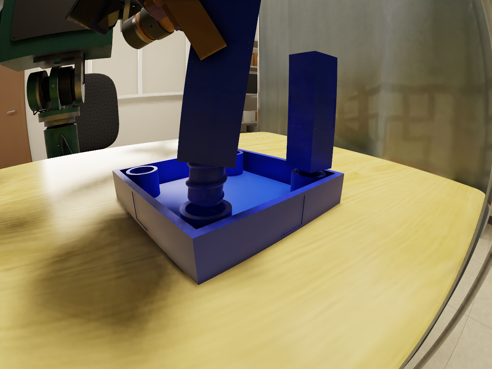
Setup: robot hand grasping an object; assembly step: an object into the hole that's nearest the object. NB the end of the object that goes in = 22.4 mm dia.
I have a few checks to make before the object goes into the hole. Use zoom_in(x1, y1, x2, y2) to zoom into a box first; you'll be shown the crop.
zoom_in(90, 70, 310, 290)
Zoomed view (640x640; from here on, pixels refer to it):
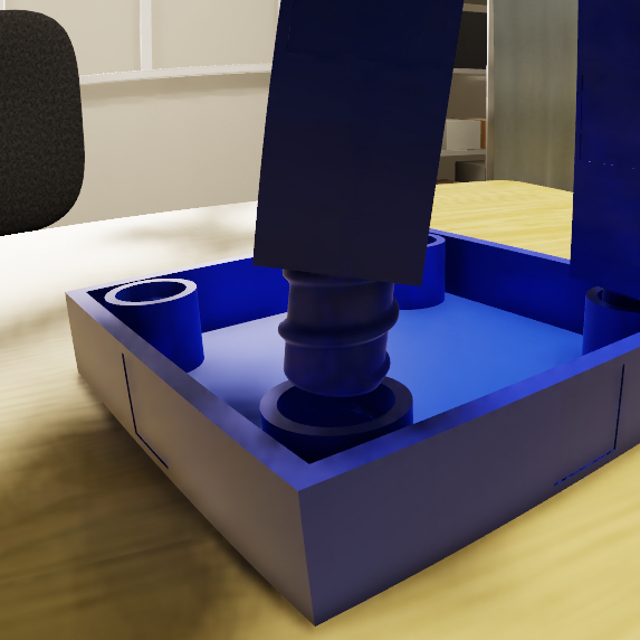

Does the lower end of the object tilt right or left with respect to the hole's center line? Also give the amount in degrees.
left, 8.0°

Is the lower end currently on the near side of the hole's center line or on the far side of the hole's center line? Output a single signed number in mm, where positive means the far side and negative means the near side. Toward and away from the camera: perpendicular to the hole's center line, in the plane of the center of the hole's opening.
0
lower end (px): (333, 376)
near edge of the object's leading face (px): (334, 398)
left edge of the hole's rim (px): (276, 403)
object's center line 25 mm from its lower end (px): (345, 256)
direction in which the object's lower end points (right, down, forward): [-0.15, 0.93, 0.33]
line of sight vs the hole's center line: 65.3°
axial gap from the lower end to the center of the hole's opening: 5 mm
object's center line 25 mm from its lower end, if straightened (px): (327, 254)
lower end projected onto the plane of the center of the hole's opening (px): (334, 400)
